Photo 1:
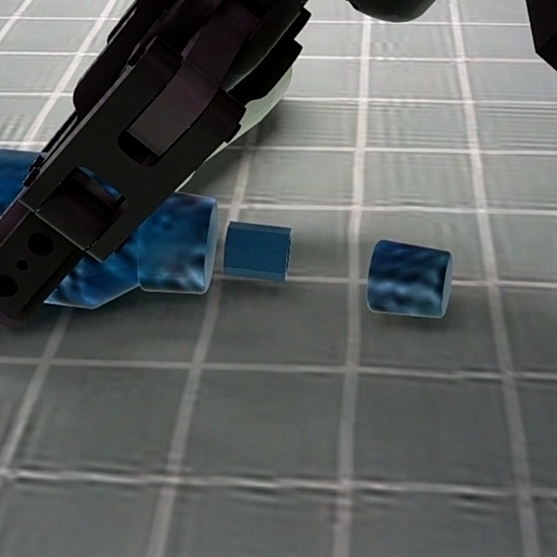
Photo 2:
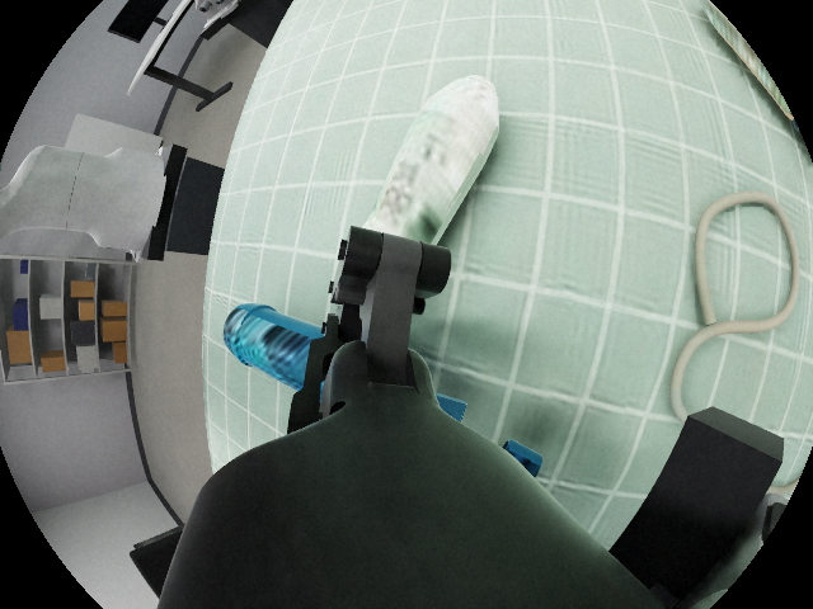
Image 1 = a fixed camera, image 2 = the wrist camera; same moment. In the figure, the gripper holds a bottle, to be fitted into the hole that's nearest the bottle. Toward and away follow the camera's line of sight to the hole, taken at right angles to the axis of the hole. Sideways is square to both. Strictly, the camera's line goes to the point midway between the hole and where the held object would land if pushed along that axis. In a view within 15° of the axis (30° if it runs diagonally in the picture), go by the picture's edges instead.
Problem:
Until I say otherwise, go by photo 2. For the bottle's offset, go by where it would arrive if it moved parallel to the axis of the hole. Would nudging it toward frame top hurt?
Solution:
Yes
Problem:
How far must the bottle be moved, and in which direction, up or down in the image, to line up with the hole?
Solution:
8.6 mm down
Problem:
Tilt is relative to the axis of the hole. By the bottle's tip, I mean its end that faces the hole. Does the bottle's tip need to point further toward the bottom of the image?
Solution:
Yes
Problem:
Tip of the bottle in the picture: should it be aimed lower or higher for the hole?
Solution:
lower
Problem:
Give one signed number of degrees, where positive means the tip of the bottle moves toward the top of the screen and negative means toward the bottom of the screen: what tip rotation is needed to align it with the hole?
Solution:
-10.3
